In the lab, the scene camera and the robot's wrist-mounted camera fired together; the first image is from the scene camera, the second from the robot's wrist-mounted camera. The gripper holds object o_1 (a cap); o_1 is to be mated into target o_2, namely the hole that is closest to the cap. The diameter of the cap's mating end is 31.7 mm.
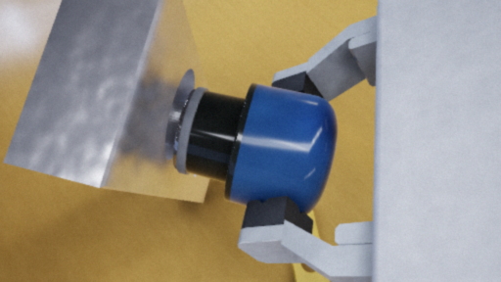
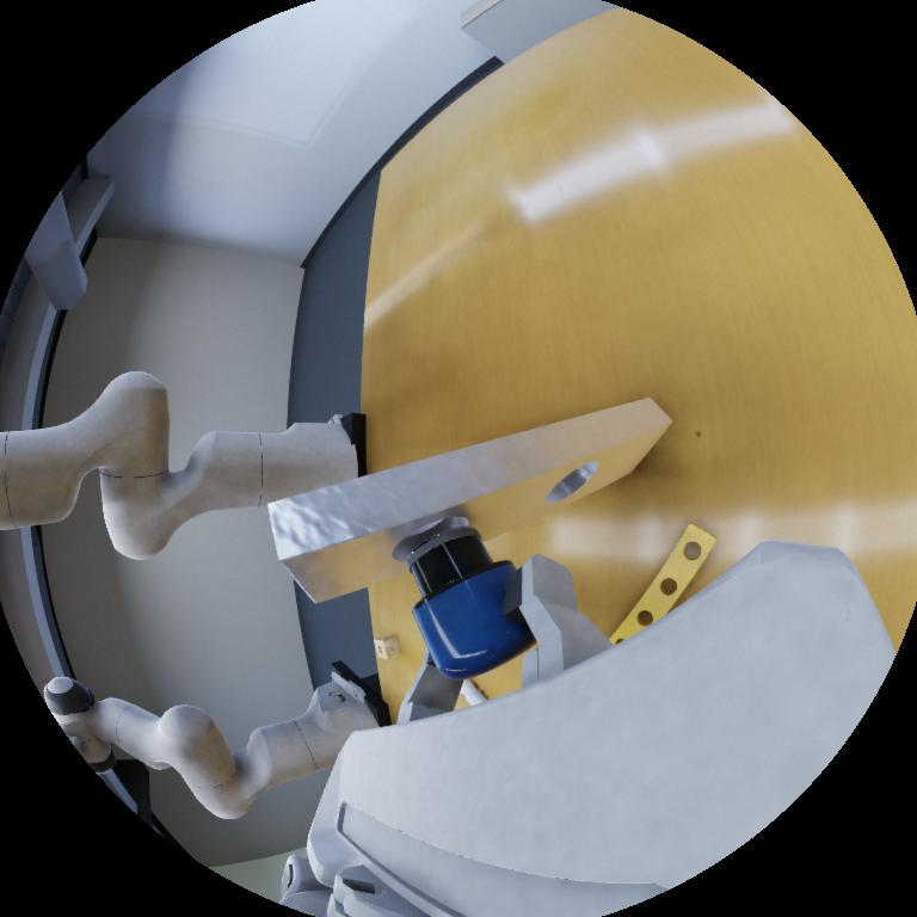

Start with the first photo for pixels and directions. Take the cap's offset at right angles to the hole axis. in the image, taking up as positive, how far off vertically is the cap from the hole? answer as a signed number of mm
-4 mm
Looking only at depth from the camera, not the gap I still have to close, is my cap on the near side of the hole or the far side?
It's on the far side.
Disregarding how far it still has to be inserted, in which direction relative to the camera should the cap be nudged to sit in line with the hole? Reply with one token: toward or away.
toward
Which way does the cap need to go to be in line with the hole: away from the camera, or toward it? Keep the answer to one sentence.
It needs to go toward the camera.
